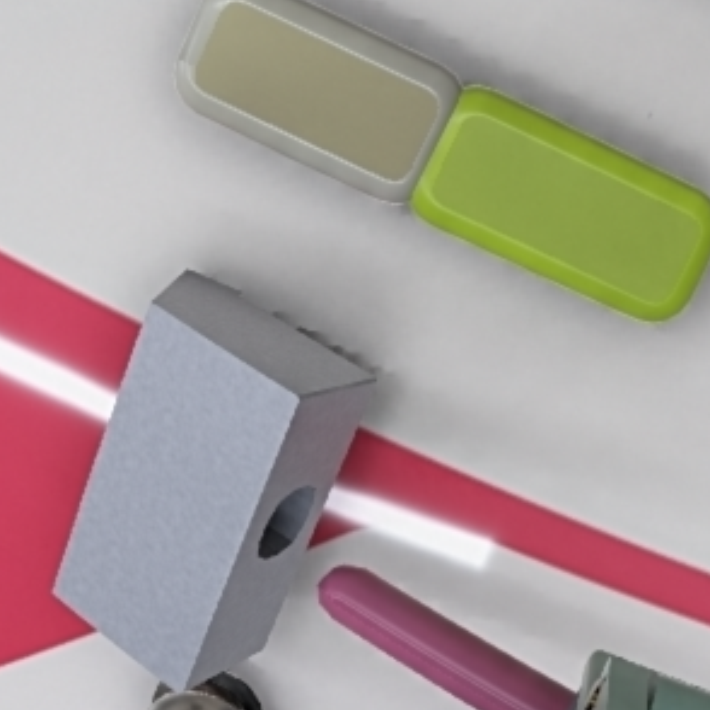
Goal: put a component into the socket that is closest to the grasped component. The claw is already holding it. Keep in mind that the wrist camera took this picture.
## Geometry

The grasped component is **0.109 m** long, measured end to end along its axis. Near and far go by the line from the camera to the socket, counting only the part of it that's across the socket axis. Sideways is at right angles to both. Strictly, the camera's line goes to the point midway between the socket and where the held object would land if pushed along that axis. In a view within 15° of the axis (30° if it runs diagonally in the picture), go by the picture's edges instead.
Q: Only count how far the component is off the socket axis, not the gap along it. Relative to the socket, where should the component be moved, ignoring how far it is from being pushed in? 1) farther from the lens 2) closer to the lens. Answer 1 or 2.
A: 1
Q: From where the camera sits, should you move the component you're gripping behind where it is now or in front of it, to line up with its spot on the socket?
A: Behind
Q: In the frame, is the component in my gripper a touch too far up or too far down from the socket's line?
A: down
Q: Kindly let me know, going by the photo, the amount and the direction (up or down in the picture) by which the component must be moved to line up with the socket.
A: Up, 4 mm
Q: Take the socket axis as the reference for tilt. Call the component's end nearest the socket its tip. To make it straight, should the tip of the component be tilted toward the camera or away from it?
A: The tip should be tilted 7° toward the camera.
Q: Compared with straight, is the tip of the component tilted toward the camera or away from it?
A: The tip is tilted 7° away from the camera.
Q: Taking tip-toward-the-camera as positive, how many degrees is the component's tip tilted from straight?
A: -7 degrees
